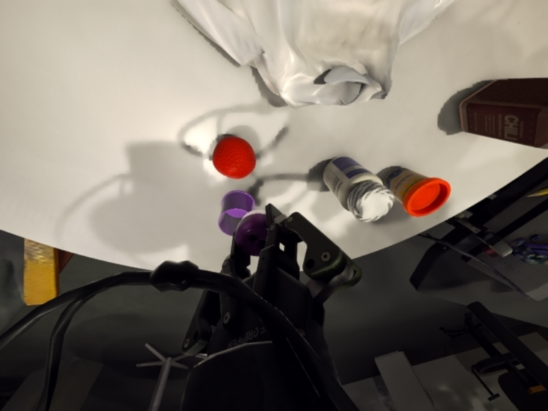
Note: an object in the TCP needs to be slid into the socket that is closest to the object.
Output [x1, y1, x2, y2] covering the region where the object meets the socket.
[150, 130, 300, 280]
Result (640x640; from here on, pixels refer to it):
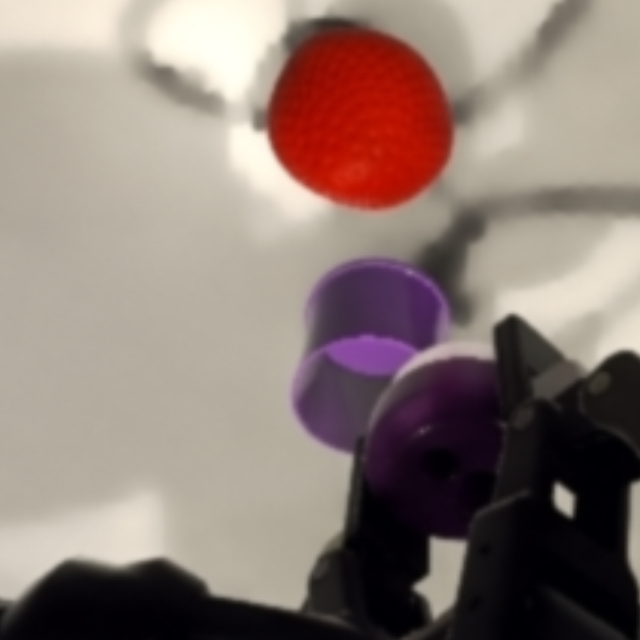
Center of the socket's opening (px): (370, 399)
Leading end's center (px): (466, 408)
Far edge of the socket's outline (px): (370, 453)
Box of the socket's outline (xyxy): [295, 340, 442, 453]
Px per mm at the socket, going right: 3.6
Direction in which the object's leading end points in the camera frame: [-0.05, -0.49, 0.87]
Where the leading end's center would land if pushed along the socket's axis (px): (463, 360)
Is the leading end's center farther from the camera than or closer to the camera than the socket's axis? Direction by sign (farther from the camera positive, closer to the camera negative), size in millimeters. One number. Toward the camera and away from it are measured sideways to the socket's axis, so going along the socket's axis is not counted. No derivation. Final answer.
-14.6
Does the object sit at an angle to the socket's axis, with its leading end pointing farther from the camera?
Yes
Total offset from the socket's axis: 29.5 mm
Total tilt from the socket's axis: 5 degrees
